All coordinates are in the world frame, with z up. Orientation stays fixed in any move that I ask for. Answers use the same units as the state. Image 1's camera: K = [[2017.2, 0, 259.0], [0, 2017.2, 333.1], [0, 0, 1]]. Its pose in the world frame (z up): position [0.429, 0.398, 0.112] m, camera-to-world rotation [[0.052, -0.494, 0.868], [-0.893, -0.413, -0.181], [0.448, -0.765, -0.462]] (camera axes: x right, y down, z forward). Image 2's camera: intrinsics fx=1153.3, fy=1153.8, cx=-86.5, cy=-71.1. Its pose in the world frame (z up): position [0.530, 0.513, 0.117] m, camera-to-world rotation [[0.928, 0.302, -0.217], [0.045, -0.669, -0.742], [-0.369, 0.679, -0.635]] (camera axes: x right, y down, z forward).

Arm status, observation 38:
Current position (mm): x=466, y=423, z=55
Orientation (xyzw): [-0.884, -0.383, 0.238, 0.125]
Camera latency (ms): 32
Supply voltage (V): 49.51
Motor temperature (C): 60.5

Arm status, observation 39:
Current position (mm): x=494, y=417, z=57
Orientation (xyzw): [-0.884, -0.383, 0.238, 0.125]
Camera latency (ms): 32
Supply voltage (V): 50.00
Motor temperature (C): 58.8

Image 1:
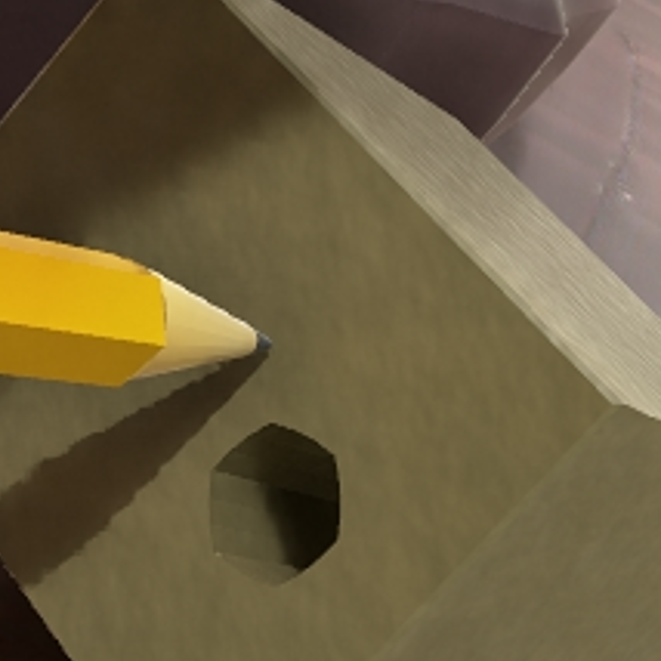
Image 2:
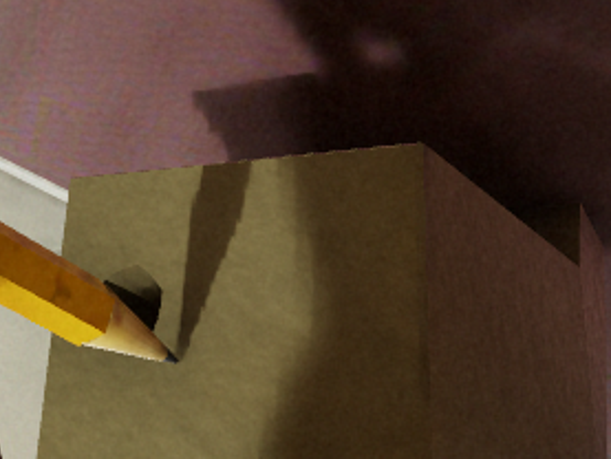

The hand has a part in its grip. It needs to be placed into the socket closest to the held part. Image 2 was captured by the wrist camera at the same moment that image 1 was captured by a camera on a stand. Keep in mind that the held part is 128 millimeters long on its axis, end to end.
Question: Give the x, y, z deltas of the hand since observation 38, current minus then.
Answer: x=28, y=-6, z=2

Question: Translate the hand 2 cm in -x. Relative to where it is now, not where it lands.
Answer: x=-20, y=0, z=0

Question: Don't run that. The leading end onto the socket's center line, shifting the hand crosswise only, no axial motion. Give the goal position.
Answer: x=487, y=413, z=50
